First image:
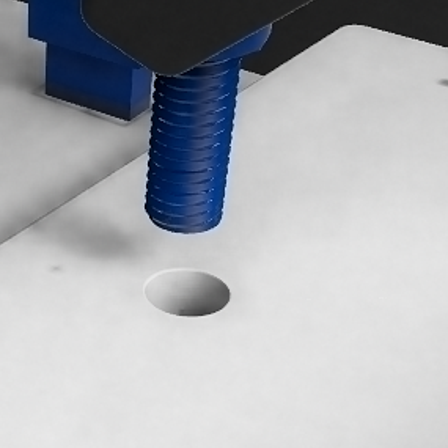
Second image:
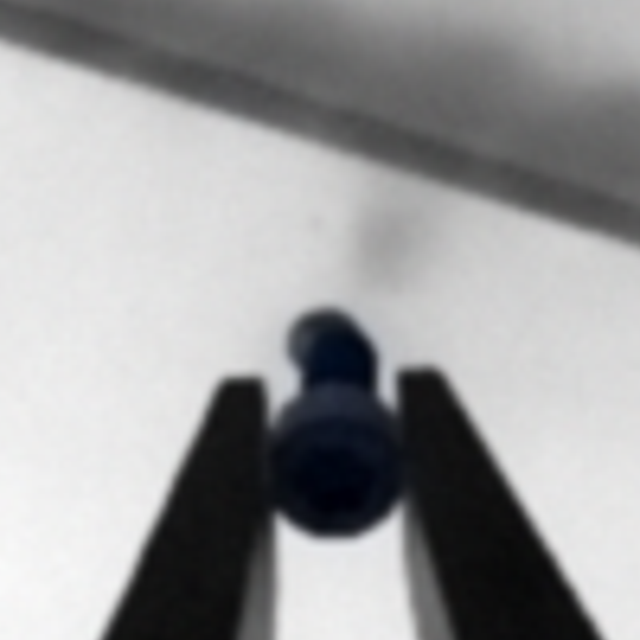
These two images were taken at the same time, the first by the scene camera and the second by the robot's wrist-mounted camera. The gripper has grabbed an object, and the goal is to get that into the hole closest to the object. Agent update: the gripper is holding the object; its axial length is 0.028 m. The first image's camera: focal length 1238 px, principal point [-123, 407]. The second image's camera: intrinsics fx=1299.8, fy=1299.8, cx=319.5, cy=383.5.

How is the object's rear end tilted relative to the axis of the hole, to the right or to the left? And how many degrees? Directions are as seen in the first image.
Left, 1°
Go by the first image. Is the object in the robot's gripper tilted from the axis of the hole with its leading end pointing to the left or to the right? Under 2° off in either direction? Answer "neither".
neither
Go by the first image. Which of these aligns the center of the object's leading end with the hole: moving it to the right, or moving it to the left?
Right
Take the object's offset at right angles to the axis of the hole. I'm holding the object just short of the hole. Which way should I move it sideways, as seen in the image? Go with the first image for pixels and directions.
Right.
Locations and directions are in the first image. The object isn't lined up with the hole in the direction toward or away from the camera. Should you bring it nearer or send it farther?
Nearer
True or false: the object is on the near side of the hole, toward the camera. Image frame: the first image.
False
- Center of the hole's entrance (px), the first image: [187, 291]
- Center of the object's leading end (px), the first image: [183, 213]
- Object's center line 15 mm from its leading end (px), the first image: [195, 84]
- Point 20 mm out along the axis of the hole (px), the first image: [207, 125]
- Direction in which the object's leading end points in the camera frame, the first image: [0.08, 0.75, 0.65]
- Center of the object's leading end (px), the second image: [340, 359]
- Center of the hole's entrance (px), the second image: [325, 345]
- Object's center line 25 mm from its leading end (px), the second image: [335, 463]
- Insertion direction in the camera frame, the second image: [0.01, -0.41, 0.91]
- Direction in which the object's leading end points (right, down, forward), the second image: [0.04, -0.40, 0.91]
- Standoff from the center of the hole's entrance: 8.5 mm
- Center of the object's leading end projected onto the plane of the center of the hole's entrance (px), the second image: [340, 330]
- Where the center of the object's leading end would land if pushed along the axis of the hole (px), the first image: [175, 279]
